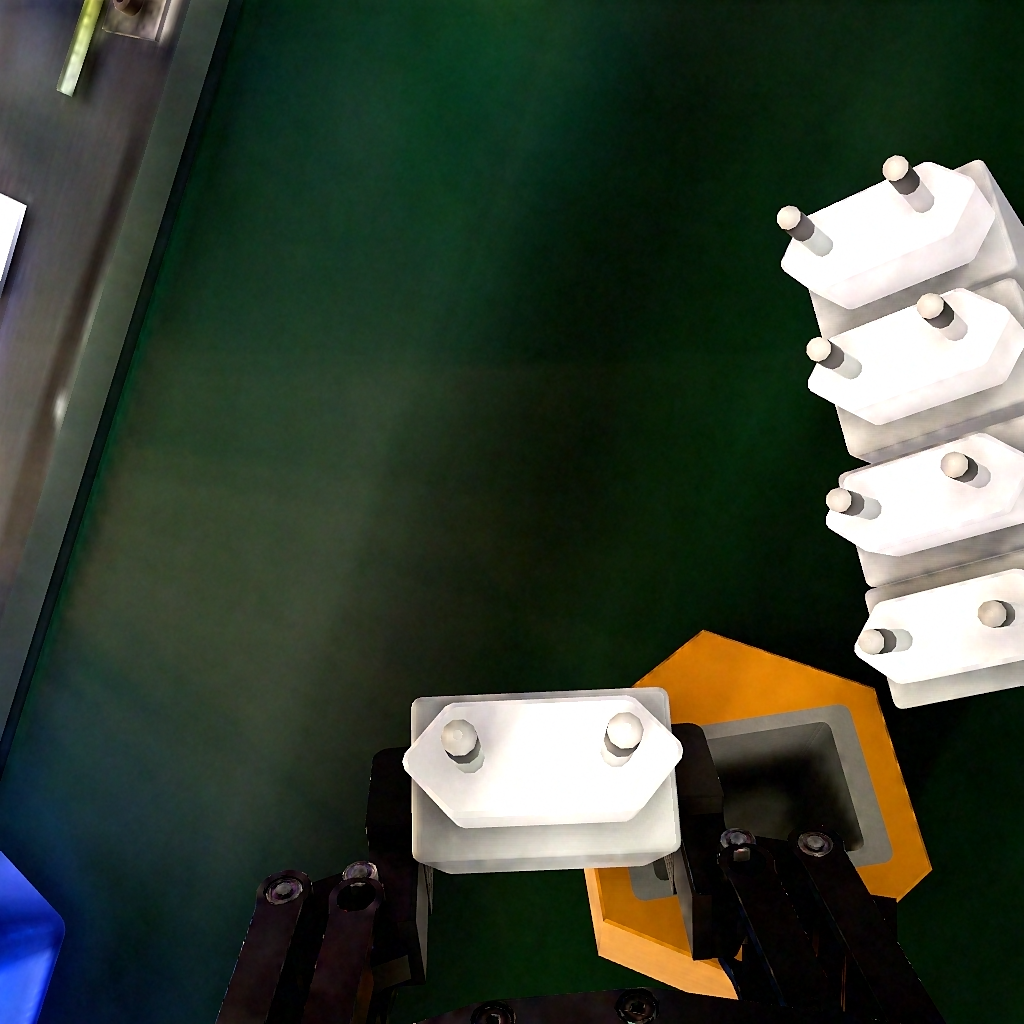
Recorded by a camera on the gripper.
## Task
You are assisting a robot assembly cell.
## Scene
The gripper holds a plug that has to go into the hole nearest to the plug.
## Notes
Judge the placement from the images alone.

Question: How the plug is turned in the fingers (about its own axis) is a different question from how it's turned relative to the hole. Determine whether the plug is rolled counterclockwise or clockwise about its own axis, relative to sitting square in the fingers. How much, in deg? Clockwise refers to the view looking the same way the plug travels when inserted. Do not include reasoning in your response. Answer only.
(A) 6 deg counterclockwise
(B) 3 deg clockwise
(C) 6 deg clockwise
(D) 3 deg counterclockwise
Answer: B

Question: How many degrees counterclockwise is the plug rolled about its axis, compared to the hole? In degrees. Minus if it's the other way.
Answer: -6

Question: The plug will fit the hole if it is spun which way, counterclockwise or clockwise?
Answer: counterclockwise

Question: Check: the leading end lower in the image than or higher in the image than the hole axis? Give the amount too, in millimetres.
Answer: Lower, 1.7 mm

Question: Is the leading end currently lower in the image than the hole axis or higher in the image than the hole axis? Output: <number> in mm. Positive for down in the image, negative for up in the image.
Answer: +1.7

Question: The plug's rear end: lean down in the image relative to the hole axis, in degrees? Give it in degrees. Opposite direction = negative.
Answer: +8

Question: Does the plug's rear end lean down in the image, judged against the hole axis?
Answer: Yes

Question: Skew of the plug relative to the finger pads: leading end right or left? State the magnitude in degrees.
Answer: 0 deg

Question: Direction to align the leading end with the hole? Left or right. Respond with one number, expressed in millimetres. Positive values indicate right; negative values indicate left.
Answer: +37.1

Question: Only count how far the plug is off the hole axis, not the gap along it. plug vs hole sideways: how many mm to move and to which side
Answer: 37.1 mm, right
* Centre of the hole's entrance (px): [745, 798]
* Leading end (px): [543, 804]
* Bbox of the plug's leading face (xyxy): [441, 737, 650, 874]
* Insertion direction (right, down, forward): [0.05, 0.48, 0.88]
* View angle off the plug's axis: 5 deg
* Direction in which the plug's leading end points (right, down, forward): [0.03, 0.35, 0.94]
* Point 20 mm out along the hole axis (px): [761, 769]
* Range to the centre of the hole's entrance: 21.1 cm
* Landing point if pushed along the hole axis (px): [544, 810]
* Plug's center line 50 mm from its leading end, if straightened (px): [534, 718]
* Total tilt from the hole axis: 8 deg
